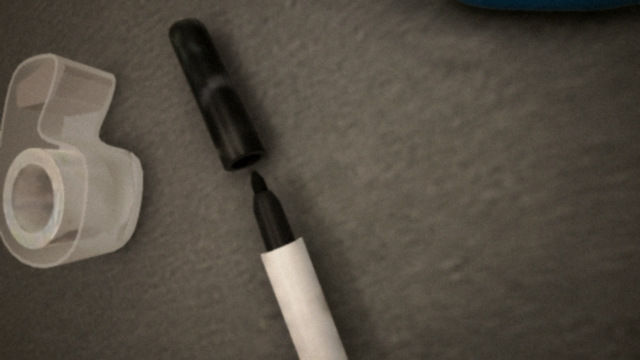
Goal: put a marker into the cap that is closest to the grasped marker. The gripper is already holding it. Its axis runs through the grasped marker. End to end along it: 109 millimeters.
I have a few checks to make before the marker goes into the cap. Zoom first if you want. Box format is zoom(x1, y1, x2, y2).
zoom(180, 110, 360, 290)
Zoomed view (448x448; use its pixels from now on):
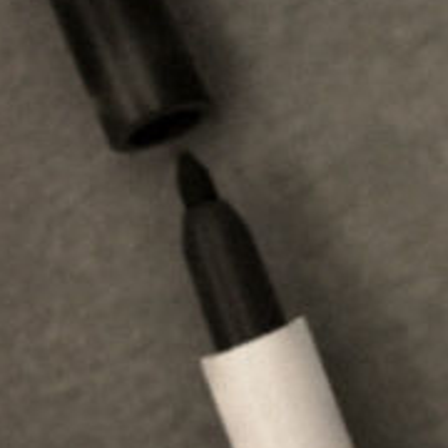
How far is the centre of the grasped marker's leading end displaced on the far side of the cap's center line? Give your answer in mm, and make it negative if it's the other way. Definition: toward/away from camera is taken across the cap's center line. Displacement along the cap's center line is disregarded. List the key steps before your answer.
Leading end at (183, 153), cap at (165, 128)
Gap along the axis ≈ 6.2 mm
Pushed straight in, it lands at (161, 106)
Its miss has a component of 21.0 px toward the camera
Scale that way ≈ 2.43 px/mm
Offset = 21.0 / 2.43 = 8.6 mm
Answer: -8.6
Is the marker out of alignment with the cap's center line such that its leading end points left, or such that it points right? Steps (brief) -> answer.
Leading end at (183, 153)
30 mm back along its center line: (278, 398)
If it were straight, that would be at (293, 390)
The difference has a component of 17.4 px left
At about 9.14 px/mm, that's 17.4 / 9.14 = 1.9 mm
Its tail end leans asin(1.9 / 30) = 4° that way, so its leading end points right
Answer: right
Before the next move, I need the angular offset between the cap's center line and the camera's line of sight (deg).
73°
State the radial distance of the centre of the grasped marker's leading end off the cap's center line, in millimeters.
8.7 mm
